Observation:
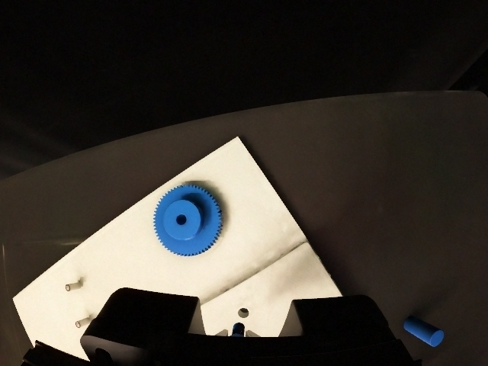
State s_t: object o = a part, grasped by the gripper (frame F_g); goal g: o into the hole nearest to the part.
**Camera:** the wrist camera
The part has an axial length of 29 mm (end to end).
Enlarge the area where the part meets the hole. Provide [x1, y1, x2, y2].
[180, 266, 280, 366]
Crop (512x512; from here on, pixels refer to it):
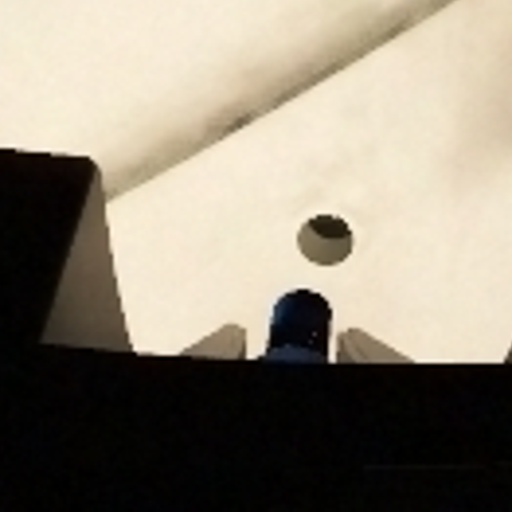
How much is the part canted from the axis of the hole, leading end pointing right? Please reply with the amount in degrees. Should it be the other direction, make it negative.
-4
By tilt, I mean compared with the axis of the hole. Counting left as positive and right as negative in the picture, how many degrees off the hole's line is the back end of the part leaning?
-4°
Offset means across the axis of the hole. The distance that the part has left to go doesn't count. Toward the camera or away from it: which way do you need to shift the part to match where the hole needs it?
Toward
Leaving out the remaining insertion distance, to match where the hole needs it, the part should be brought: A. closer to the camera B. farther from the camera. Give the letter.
A
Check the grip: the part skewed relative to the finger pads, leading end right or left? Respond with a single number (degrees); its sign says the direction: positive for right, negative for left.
4
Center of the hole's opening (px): [325, 240]
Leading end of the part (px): [302, 312]
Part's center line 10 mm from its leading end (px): [298, 346]
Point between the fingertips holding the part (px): [286, 351]
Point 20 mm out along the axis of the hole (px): [313, 281]
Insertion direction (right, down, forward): [0.09, 0.21, 0.97]
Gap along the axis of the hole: 28.9 mm
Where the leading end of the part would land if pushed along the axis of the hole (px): [322, 249]
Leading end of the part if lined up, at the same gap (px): [306, 302]
